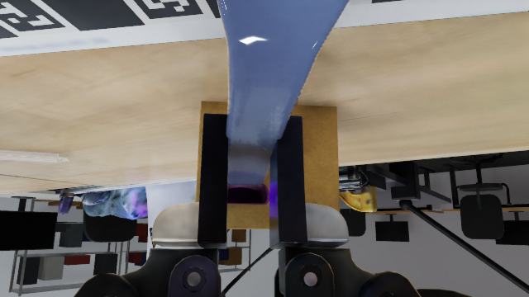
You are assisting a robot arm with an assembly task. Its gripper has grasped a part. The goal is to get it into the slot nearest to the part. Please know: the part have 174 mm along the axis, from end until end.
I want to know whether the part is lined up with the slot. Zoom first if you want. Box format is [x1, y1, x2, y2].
[180, 120, 300, 240]
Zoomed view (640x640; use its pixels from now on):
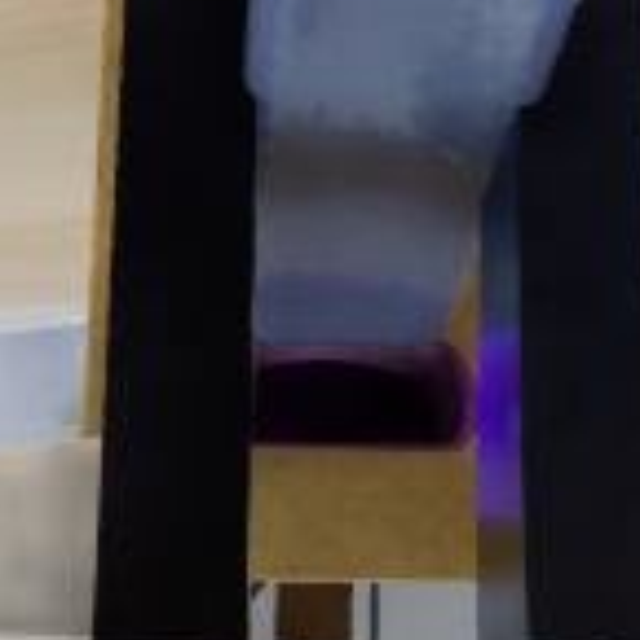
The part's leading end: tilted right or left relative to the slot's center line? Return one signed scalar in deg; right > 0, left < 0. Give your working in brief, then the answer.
Leading end at (334, 332)
50 mm back along its center line: (369, 161)
If it were straight, that would be at (356, 235)
The difference has a component of 12.1 px right
At about 15.88 px/mm, that's 12.1 / 15.88 = 0.8 mm
Its rear end leans asin(0.8 / 50) = 1° that way, so its leading end points left
So: -1
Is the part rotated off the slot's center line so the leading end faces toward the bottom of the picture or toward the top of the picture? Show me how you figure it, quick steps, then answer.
Leading end at (334, 332)
50 mm back along its center line: (369, 161)
If it were straight, that would be at (356, 235)
The difference has a component of 74.1 px toward the top of the picture
At about 15.48 px/mm, that's 74.1 / 15.48 = 4.8 mm
Its rear end leans asin(4.8 / 50) = 6° that way, so its leading end points toward the bottom of the picture
So: down
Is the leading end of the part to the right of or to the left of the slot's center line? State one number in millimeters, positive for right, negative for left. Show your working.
Leading end at (334, 332), slot at (329, 381)
Gap along the axis ≈ 1.6 mm
Pushed straight in, it lands at (334, 334)
Its miss has a component of 4.1 px right
Scale that way ≈ 11.35 px/mm
Offset = 4.1 / 11.35 = 0.4 mm
So: 0.4
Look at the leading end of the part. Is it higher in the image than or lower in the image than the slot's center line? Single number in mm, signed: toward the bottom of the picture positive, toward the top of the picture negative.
-4.1
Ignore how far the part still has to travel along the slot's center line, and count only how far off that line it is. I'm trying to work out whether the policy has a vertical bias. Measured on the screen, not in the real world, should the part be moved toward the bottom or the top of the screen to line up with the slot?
Bottom
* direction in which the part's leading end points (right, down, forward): [-0.10, 0.31, 0.95]
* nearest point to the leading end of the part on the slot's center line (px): (330, 379)
